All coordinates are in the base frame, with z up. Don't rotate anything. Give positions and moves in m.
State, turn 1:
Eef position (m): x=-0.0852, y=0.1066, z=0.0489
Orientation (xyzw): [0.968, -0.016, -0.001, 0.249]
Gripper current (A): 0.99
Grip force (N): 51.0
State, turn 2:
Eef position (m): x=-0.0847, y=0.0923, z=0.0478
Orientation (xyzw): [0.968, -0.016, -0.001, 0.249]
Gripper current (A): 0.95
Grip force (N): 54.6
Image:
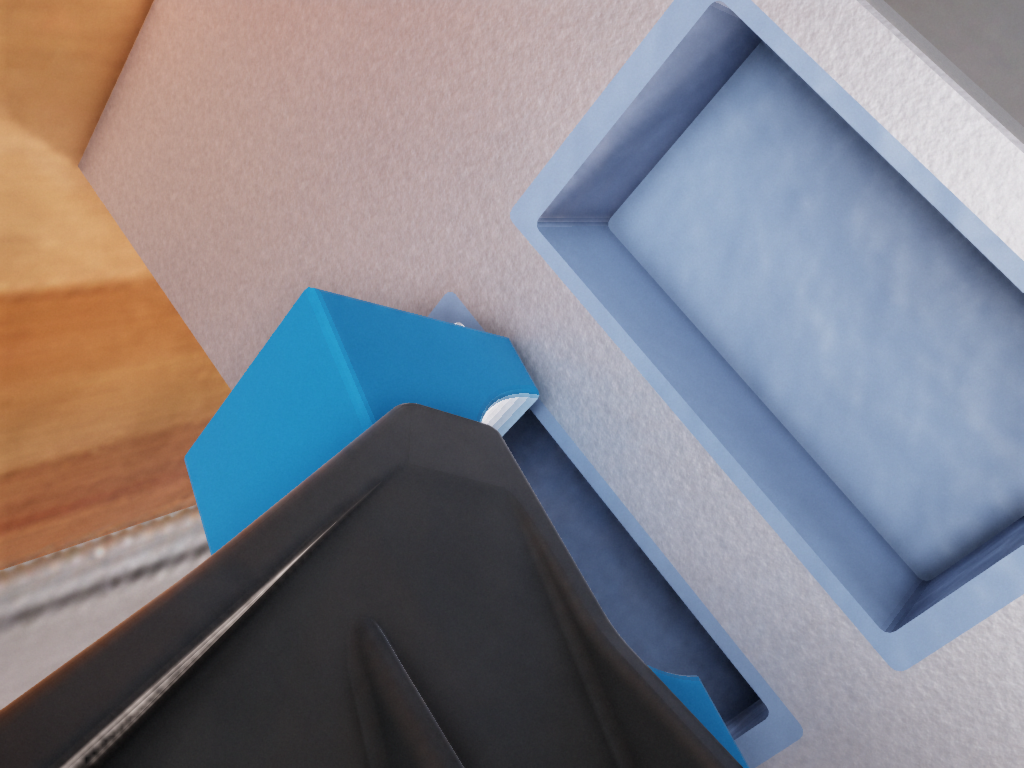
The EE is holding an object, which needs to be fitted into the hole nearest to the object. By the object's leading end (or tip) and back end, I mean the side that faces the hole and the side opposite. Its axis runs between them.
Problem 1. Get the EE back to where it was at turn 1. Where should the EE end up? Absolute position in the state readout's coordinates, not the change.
x=-0.0852, y=0.1066, z=0.0489

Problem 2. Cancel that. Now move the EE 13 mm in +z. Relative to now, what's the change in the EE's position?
x=0.0000, y=0.0000, z=0.0130

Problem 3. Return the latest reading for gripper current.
0.95 A
